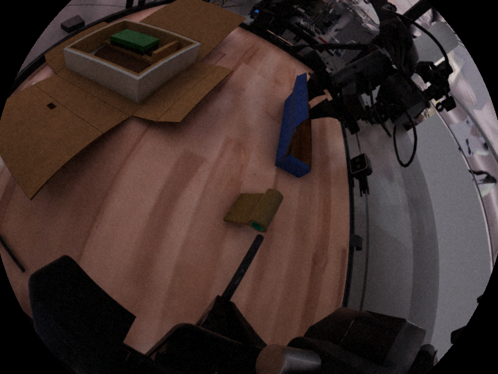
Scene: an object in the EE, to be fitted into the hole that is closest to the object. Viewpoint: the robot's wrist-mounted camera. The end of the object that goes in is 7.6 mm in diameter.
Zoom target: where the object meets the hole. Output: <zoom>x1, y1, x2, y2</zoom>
<zoom>230, 200, 330, 300</zoom>
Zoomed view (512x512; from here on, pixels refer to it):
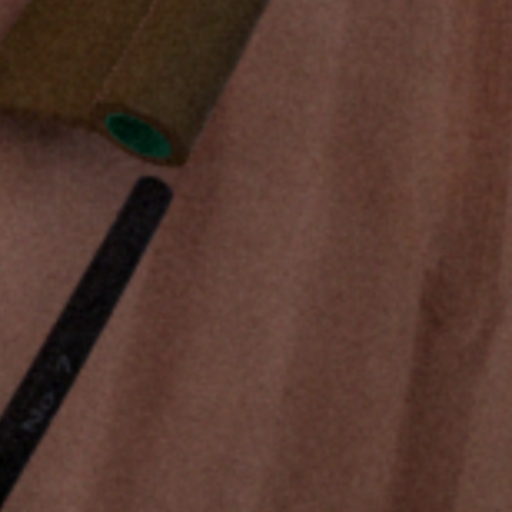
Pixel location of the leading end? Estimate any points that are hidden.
(159, 179)
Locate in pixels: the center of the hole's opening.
(137, 136)
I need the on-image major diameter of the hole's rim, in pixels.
65 px
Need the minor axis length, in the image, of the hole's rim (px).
26 px
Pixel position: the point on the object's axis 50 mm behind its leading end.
(15, 436)
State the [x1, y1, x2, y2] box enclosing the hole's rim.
[108, 116, 167, 155]
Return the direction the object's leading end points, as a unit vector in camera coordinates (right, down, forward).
[0.47, -0.74, 0.48]
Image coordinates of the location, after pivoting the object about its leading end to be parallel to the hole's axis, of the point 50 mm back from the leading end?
(12, 434)
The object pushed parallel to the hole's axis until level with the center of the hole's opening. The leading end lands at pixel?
(180, 142)
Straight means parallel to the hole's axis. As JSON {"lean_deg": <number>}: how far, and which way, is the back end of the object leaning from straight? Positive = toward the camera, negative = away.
{"lean_deg": -4}
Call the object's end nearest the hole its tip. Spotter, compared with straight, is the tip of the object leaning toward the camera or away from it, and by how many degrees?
Toward the camera, 4°
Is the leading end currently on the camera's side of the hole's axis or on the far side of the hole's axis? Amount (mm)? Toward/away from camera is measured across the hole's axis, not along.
camera's side, 7 mm
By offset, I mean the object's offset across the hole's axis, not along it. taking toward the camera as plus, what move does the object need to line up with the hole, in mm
-7 mm
